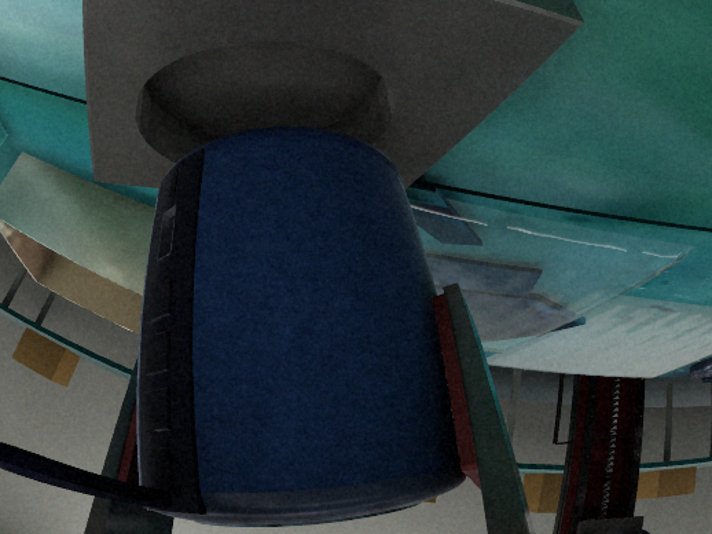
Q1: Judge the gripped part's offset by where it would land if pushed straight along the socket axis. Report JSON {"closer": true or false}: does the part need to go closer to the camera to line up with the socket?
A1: {"closer": true}

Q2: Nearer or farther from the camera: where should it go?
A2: nearer

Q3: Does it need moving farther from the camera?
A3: No.

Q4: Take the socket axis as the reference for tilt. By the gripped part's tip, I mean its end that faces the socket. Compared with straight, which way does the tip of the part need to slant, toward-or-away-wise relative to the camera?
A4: Toward the camera

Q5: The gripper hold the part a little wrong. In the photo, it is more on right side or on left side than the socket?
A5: Right side

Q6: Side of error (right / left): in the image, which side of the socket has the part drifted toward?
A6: Right
